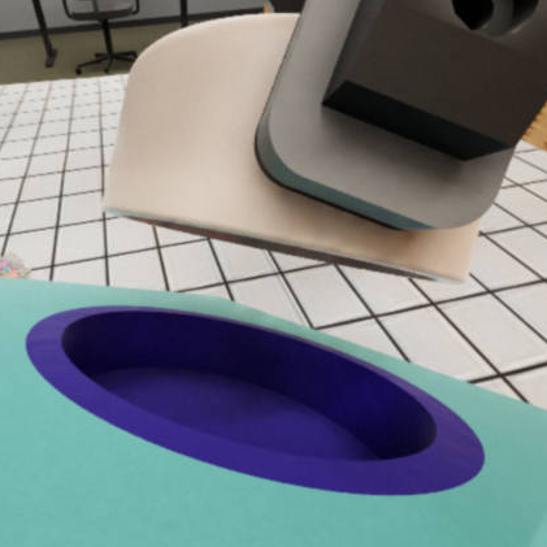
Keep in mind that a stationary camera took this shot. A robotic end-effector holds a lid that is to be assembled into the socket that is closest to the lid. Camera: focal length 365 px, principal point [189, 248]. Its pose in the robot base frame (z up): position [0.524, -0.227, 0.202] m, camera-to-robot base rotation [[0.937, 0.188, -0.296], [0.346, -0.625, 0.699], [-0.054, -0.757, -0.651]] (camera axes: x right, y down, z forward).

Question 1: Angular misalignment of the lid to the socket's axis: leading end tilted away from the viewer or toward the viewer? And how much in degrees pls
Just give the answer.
0°

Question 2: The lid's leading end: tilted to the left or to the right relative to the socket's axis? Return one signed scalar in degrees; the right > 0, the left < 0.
-1

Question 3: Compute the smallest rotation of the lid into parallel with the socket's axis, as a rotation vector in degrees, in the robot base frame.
[0, -1, 1]

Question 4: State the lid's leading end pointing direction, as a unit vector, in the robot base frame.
[-0.02, -0.67, -0.74]

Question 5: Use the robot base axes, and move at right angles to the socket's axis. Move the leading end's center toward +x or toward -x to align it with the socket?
-x

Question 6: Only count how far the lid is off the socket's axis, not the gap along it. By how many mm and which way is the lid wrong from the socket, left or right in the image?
1.3 mm right

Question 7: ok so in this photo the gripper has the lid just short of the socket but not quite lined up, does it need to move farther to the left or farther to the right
farther to the left
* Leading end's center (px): [265, 246]
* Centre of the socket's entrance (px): [236, 355]
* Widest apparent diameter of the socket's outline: 387 px
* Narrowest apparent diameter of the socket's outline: 115 px
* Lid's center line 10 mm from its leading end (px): [275, 196]
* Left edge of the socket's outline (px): [83, 317]
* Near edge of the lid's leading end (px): [269, 239]
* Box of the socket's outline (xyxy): [61, 311, 436, 460]
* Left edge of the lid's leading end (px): [114, 215]
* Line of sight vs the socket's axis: 75°
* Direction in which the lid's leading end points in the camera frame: [-0.21, 0.98, 0.02]
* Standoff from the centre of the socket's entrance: 22.4 mm
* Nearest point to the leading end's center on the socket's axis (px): [258, 245]
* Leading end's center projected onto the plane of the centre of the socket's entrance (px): [242, 358]
